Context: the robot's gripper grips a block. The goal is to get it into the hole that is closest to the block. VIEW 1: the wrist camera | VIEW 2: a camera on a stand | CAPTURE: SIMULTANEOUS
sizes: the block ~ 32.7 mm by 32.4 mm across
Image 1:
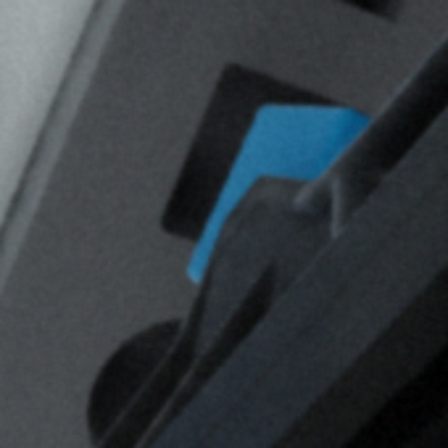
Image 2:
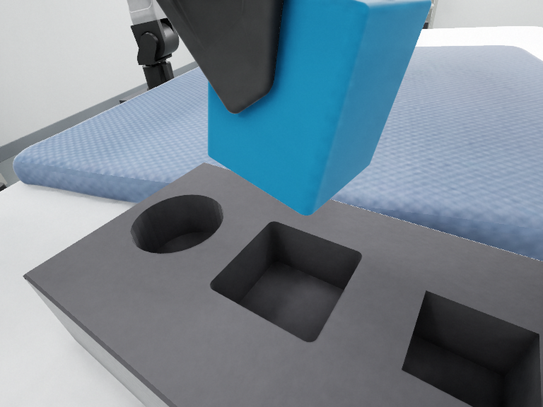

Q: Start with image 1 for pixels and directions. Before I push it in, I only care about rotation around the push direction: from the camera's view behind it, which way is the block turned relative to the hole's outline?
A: Clockwise
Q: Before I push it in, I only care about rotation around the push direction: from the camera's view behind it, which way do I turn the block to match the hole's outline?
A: Counterclockwise
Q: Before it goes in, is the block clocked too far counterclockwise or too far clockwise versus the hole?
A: clockwise
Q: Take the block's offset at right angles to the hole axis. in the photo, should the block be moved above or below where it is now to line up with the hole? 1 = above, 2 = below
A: 2
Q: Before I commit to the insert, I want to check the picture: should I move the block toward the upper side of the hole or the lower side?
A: Move it toward the lower side in the picture.
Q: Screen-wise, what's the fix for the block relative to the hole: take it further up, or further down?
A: Take it further down on the screen.
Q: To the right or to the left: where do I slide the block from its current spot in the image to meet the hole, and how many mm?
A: To the right, 5 mm
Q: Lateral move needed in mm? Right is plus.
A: 5 mm
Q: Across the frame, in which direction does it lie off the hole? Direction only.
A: left
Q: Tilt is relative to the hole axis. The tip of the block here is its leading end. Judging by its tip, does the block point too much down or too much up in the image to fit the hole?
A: down
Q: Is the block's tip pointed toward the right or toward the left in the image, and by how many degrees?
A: Toward the left, 3°
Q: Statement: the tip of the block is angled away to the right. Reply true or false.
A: false
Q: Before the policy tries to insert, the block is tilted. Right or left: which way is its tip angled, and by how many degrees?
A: Left, 3 degrees
